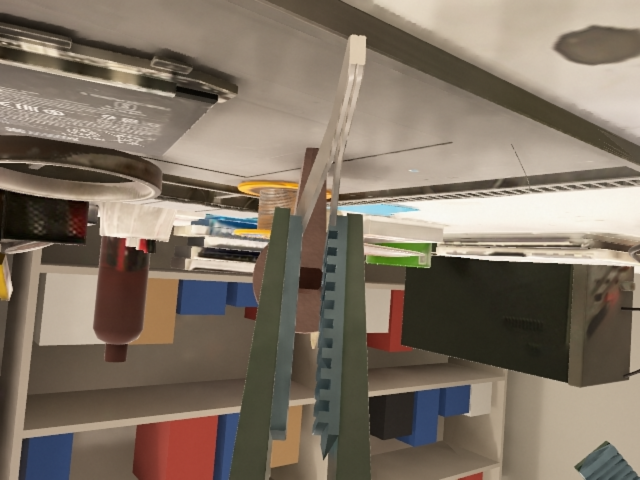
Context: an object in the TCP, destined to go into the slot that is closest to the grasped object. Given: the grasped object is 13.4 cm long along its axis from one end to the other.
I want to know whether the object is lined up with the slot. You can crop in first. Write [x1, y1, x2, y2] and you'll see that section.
[230, 190, 390, 350]
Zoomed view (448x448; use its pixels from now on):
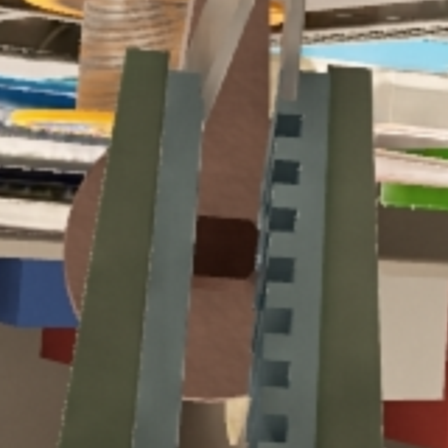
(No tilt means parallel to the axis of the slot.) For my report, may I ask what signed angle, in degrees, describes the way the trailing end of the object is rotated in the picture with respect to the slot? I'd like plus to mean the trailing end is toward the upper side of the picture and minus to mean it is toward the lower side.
+16°
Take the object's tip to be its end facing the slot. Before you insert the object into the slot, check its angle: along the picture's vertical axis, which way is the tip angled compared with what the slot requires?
Down
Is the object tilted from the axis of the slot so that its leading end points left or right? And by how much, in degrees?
Left, 1°
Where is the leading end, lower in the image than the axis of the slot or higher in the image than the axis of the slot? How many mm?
Lower, 3 mm
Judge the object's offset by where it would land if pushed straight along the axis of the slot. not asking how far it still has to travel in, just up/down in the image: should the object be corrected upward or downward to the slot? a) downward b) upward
b
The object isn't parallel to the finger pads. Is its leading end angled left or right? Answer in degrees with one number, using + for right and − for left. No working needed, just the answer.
-2
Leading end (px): (197, 273)
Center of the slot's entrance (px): (211, 253)
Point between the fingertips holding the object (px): (240, 133)
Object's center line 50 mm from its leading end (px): (225, 160)
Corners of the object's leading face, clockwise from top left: (125, 265), (269, 275), (269, 281), (125, 271)
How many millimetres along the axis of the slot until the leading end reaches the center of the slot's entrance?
Unclear when looking along the axis: about 0 to 10 mm. A look from the side would help.
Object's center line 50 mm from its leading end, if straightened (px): (219, 297)
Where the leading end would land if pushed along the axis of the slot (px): (196, 272)
